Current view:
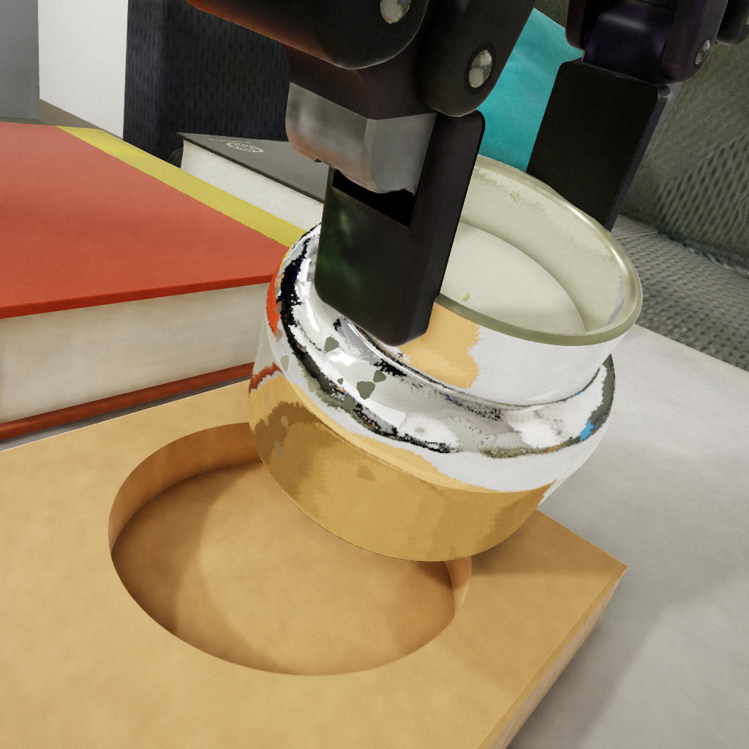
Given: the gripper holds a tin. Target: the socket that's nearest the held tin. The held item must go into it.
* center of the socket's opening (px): [299, 518]
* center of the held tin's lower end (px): [396, 427]
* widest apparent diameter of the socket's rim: 366 px
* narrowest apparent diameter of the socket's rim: 249 px
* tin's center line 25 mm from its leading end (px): [430, 361]
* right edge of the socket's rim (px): [471, 560]
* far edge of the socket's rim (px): [329, 429]
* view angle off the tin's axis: 43°
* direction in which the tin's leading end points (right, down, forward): [-0.30, 0.66, 0.69]
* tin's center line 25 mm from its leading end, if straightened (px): [419, 340]
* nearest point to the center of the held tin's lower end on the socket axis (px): [311, 461]
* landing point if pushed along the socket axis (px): [382, 478]
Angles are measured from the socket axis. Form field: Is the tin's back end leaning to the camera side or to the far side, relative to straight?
The back end leans 18° to the camera side.
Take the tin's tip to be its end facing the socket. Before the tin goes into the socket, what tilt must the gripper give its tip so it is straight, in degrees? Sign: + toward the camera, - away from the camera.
+18°
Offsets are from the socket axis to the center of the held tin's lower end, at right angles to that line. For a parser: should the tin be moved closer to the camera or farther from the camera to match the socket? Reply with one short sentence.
It should be moved closer to the camera.
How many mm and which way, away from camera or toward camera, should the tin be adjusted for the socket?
24 mm toward the camera.
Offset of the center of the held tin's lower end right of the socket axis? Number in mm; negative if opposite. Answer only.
18
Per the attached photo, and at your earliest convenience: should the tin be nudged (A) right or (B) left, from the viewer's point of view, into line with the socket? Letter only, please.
B
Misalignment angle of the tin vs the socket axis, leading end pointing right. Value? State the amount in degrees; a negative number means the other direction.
-7
